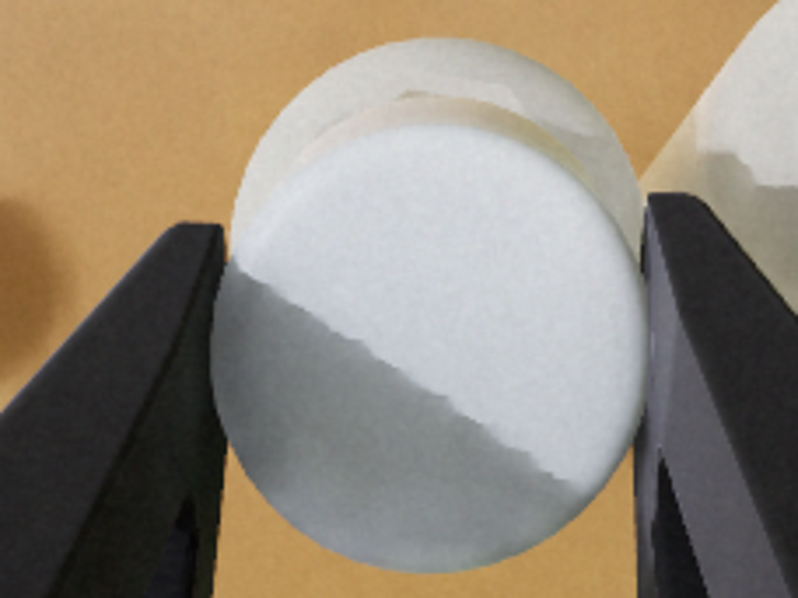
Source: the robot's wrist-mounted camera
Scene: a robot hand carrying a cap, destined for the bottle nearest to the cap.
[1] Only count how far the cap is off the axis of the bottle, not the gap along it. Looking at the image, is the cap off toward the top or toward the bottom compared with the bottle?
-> It's off toward the bottom of the image.

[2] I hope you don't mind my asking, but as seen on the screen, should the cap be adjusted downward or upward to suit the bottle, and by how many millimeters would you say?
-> Upward, 6.2 mm

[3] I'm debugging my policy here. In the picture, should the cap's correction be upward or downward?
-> Upward

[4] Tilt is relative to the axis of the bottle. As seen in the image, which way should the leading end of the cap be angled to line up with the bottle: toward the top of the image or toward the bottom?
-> bottom

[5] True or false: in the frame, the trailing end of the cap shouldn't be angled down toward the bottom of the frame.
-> True

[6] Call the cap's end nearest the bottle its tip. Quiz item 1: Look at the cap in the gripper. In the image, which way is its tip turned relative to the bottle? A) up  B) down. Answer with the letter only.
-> A
